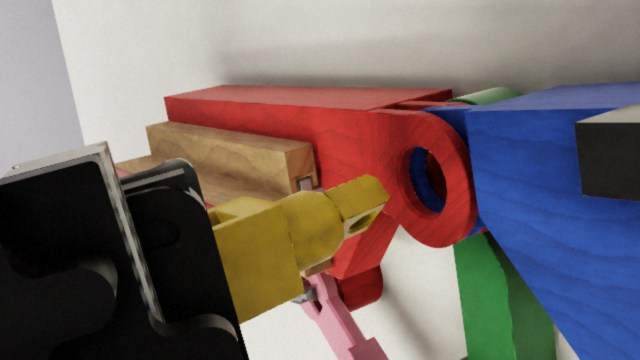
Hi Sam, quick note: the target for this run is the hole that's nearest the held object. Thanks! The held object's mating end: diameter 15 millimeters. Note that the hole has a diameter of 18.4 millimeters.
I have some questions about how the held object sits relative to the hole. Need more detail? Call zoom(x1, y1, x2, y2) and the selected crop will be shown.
zoom(230, 40, 550, 360)
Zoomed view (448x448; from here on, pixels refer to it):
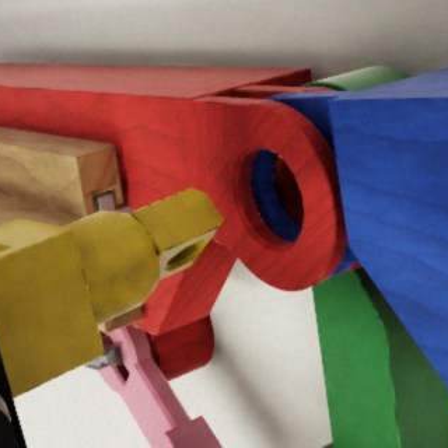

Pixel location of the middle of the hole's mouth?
[266, 199]

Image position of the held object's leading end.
[203, 222]

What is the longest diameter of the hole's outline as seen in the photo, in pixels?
104

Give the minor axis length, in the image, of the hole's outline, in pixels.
62

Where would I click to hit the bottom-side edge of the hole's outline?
[283, 248]

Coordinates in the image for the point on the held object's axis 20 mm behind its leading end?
[116, 260]

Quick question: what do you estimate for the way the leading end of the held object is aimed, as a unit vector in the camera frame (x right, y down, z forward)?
[0.81, -0.32, 0.49]

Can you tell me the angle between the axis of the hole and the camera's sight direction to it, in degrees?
53

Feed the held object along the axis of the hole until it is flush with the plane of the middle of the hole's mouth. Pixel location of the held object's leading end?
[245, 208]

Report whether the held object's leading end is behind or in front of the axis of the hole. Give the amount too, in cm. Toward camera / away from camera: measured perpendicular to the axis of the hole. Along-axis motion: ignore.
0.7 cm behind

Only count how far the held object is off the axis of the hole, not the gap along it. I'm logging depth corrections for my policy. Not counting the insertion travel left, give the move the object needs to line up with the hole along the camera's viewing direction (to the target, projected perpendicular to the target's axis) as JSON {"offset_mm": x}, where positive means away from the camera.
{"offset_mm": -7}

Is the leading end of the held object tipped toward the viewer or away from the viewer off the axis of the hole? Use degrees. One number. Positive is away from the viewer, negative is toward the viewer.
1

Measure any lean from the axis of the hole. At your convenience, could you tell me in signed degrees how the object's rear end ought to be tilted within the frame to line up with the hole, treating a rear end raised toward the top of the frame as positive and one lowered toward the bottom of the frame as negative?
+4°
